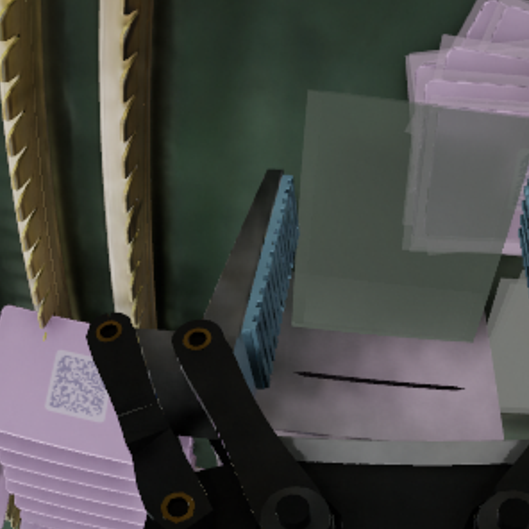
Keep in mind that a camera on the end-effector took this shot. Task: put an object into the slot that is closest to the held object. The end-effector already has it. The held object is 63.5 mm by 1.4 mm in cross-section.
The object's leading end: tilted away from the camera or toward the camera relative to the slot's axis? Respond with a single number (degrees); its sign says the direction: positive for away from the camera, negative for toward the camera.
+2.5

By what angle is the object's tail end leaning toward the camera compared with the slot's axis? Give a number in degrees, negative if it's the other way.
+2.5
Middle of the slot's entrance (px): (380, 382)
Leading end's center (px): (383, 335)
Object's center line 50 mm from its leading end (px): (404, 224)
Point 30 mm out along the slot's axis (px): (391, 326)
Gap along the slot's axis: 25.0 mm
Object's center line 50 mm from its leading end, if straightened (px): (405, 220)
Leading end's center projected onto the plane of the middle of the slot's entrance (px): (374, 381)
